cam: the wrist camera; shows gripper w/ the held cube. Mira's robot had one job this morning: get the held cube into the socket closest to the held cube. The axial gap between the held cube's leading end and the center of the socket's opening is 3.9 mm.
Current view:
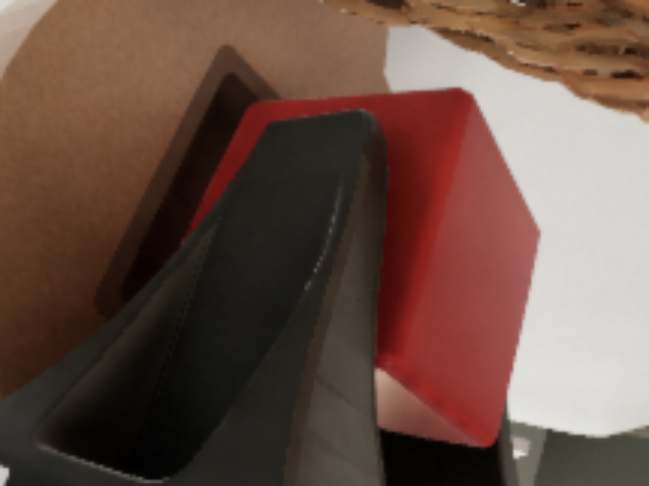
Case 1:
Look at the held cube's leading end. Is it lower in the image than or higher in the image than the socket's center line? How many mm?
lower, 5 mm

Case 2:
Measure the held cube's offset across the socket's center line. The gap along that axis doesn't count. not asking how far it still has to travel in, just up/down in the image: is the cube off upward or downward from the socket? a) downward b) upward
a

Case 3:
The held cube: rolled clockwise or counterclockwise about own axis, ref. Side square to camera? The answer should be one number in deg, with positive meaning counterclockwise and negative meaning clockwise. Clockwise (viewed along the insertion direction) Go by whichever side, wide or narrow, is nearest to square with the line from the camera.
-25.4

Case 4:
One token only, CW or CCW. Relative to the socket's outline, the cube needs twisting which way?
CCW

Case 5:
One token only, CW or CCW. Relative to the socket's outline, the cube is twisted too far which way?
CW

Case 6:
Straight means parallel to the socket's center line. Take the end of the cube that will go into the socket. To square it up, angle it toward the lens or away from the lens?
Away from the lens

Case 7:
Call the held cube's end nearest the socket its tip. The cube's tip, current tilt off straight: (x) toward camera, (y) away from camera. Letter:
x

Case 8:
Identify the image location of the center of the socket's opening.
(256, 238)

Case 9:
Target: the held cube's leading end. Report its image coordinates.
(266, 262)

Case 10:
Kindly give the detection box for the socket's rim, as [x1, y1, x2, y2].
[116, 67, 355, 388]

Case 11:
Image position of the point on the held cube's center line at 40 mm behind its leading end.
(440, 276)

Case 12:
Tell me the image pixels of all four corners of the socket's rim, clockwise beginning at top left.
(228, 67), (355, 194), (285, 388), (116, 297)

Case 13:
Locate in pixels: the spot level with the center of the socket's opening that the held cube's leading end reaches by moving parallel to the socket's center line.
(253, 260)

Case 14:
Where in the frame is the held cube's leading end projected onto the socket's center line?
(269, 239)

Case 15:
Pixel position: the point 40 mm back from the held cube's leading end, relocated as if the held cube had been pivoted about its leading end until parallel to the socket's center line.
(432, 280)

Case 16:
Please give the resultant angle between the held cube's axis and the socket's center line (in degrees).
4.3°
